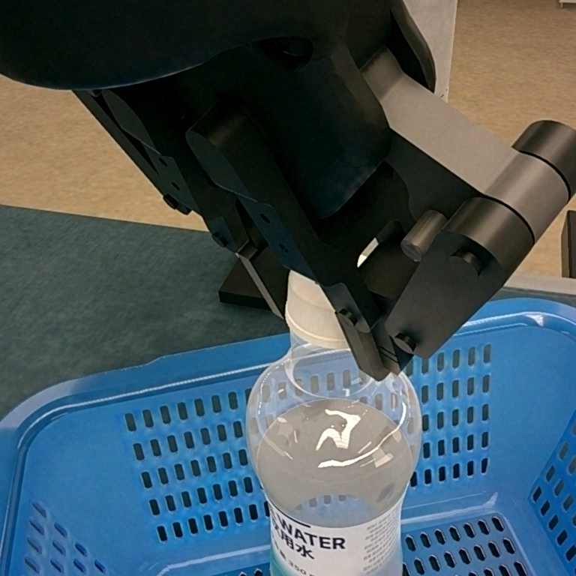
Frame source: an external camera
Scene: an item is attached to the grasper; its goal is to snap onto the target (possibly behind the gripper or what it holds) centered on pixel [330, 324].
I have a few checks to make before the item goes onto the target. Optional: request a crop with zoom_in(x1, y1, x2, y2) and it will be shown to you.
zoom_in(270, 230, 420, 380)
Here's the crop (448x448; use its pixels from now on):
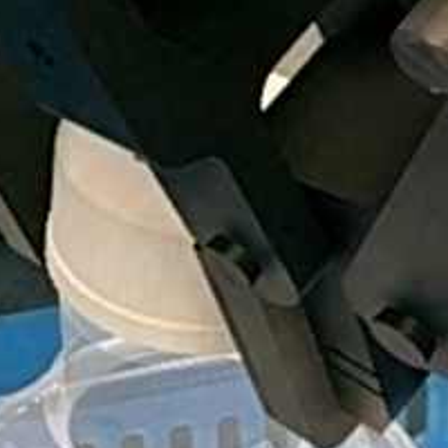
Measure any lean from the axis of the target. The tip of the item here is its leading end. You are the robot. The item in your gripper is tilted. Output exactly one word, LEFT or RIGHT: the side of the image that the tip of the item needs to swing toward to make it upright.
RIGHT
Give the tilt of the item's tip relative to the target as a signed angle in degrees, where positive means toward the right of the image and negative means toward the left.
-4°
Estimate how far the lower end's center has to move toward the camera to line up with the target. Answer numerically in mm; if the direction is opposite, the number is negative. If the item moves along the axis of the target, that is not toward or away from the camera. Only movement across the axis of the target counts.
+2
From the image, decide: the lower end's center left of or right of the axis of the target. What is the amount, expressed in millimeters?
right, 2 mm
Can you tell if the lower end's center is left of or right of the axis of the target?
right
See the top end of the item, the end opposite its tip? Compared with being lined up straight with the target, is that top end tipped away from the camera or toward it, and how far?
Away from the camera, 2 degrees.
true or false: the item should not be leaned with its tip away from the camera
false
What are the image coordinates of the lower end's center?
x=195, y=255
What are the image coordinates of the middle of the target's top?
x=181, y=281
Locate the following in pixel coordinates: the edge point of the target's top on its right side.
x=305, y=279
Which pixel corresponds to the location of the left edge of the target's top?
x=57, y=283
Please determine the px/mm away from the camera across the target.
6.7
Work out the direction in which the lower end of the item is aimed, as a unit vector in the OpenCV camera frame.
[-0.02, 0.80, 0.60]
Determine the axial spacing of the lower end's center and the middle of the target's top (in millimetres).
2 mm
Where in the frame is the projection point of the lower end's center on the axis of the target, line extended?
x=181, y=269
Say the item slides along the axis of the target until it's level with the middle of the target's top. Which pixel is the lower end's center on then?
x=196, y=268
